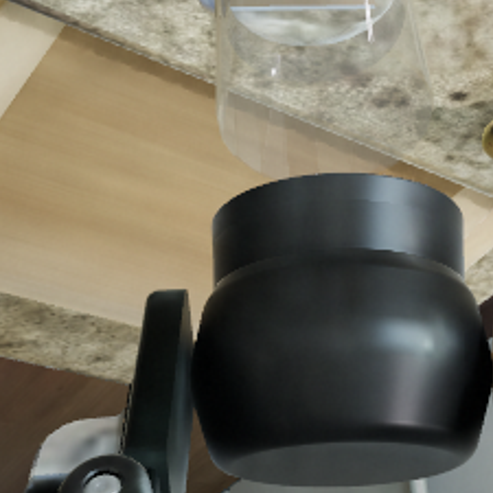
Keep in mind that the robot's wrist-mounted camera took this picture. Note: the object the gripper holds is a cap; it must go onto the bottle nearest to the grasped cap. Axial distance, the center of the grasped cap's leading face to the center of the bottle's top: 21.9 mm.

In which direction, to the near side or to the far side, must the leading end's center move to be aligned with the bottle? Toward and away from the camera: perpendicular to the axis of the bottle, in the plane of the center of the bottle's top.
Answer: near side
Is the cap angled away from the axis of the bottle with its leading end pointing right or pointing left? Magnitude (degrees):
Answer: right, 4°
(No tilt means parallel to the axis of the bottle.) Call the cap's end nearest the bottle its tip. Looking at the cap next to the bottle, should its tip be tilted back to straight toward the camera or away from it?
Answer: Its tip should be tilted back away from the camera.
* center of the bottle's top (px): x=326, y=121
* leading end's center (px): x=337, y=227
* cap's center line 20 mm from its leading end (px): x=340, y=331
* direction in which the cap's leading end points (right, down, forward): [-0.03, -0.83, 0.55]
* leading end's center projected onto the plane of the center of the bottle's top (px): x=328, y=138
